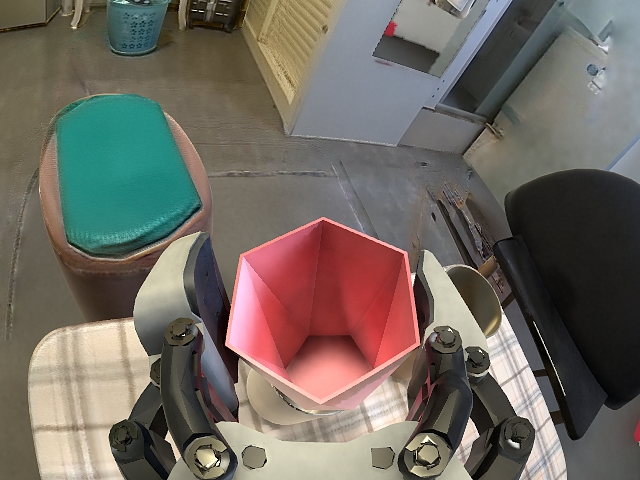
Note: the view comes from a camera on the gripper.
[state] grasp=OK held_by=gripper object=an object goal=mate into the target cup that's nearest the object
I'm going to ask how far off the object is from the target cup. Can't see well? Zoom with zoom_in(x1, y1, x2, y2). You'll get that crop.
zoom_in(160, 130, 510, 480)
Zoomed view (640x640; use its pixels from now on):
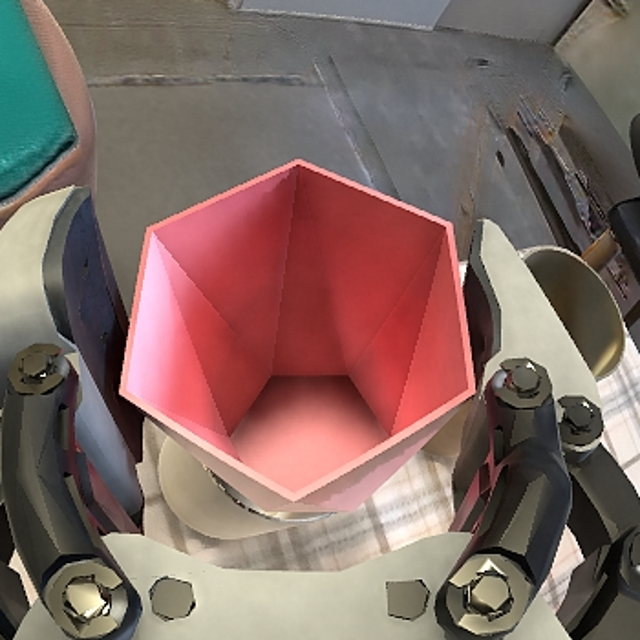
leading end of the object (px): (309, 441)
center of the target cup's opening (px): (290, 424)
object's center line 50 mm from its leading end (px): (304, 390)
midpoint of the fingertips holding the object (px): (293, 226)
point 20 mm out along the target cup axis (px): (312, 408)
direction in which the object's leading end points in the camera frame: [0.05, 0.61, 0.79]
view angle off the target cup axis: 26 degrees
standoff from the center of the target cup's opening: 18.6 mm
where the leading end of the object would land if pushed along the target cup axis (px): (289, 453)
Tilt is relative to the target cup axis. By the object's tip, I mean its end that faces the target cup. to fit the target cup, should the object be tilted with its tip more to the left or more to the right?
left
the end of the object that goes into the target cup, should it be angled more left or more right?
left
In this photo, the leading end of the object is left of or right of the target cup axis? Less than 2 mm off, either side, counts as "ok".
ok
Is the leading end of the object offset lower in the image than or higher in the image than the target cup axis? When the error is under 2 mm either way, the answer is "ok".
lower
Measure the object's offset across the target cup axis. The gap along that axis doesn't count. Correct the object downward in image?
No
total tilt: 24 degrees
